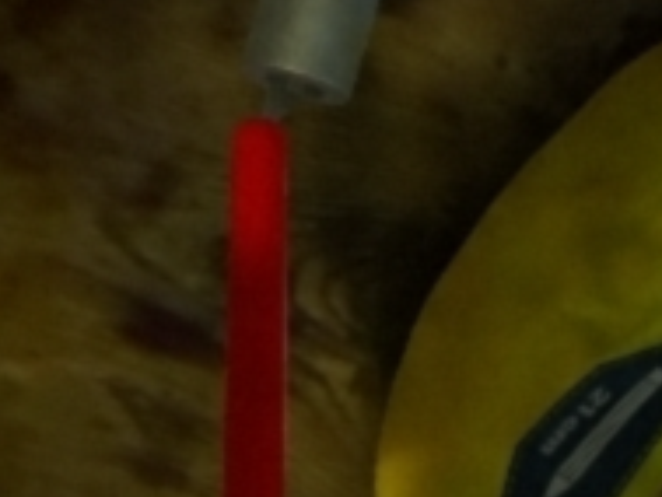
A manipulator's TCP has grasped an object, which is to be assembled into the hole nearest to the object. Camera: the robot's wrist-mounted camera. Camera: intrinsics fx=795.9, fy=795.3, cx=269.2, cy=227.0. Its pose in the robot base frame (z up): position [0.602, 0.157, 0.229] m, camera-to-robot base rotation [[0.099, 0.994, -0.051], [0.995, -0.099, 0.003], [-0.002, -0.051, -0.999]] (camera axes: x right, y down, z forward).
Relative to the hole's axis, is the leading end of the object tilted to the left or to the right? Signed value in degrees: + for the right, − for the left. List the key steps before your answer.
Leading end at (260, 126)
50 mm back along its center line: (256, 347)
If it were straight, that would be at (196, 341)
The difference has a component of 57.4 px to the right
At about 4.7 px/mm, that's 57.4 / 4.7 = 12.2 mm
Its back end leans asin(12.2 / 50) = 14° that way, so its leading end points to the left
=> -14

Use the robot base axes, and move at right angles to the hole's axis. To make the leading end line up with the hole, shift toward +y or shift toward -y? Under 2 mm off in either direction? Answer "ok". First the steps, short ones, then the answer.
Move to the right ≈ 4.7 mm, along [0.37, 0.93, -0.05]
Move away from the viewer ≈ -4.5 mm, along [-0.02, -0.05, -1.00]
y: 4.7 × 0.93 + -4.5 × -0.05 = 4.6 mm
=> +y

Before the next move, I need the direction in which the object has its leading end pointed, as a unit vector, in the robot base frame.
[-0.95, 0.11, -0.28]

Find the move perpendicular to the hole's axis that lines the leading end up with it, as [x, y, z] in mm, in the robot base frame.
[1.8, 4.6, 4.3]

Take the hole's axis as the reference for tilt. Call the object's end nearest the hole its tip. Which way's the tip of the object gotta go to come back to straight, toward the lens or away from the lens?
Toward

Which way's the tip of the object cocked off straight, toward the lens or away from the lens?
Away
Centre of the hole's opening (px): (294, 85)
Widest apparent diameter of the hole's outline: 63 px
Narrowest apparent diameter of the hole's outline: 14 px
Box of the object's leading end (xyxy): [235, 114, 285, 137]
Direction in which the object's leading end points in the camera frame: [0.01, -0.94, 0.33]
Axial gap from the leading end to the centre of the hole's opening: 10.0 mm
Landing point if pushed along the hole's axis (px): (272, 83)
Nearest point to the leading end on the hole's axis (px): (281, 129)
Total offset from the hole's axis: 6.5 mm
